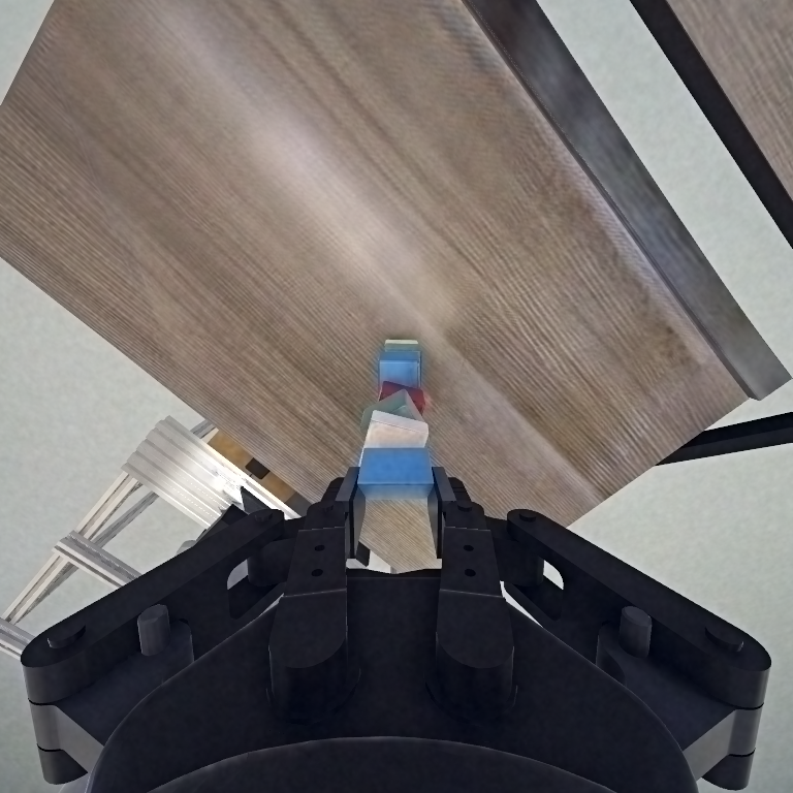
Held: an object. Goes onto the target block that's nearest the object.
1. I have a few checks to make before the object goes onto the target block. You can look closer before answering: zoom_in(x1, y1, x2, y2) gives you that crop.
zoom_in(290, 400, 460, 570)
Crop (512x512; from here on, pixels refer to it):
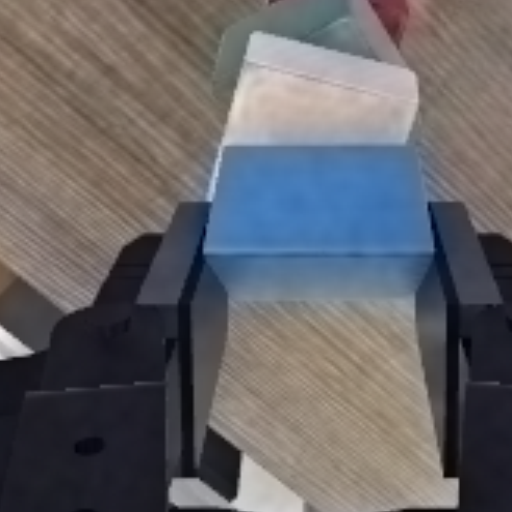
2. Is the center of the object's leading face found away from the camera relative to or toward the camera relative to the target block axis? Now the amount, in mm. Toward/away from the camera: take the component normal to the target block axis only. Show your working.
Leading end at x=321, y=220, target block at x=311, y=155
Gap along the axis ≈ 17.4 mm
Pushed straight on, it lands at x=322, y=167
Its miss has a component of 11.0 px away from the camera
Scale that way ≈ 5.16 px/mm
Offset = 11.0 / 5.16 = 2.1 mm
Answer: 2.1 mm away
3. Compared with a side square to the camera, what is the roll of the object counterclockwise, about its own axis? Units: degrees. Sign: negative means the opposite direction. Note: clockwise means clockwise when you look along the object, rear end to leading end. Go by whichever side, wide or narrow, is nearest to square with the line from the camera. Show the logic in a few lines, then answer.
Across its leading end, its midline runs from x=227, y=220 to x=415, y=219
Square to the camera, that would run from x=227, y=218 to x=415, y=221
So it's rolled about 1° counterclockwise
Answer: 1
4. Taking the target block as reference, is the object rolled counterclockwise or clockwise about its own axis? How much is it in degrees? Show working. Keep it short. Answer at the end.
Across its leading end, its midline runs from x=227, y=220 to x=415, y=219
Matched to the target block, that would run from x=230, y=198 to x=412, y=241
So it's rolled about 16° counterclockwise
Answer: 16° counterclockwise
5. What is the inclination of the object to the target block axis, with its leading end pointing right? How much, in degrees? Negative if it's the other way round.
0
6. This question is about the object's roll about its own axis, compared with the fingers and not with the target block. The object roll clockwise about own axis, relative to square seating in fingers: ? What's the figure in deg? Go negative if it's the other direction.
0
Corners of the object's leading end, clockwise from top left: x=223, y=140, x=418, y=139, x=414, y=295, x=231, y=296
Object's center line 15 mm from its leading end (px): x=320, y=277
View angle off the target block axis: 28°
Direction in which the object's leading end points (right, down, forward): [0.01, -0.34, 0.94]
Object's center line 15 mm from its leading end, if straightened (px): x=320, y=275
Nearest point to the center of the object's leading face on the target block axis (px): x=308, y=207
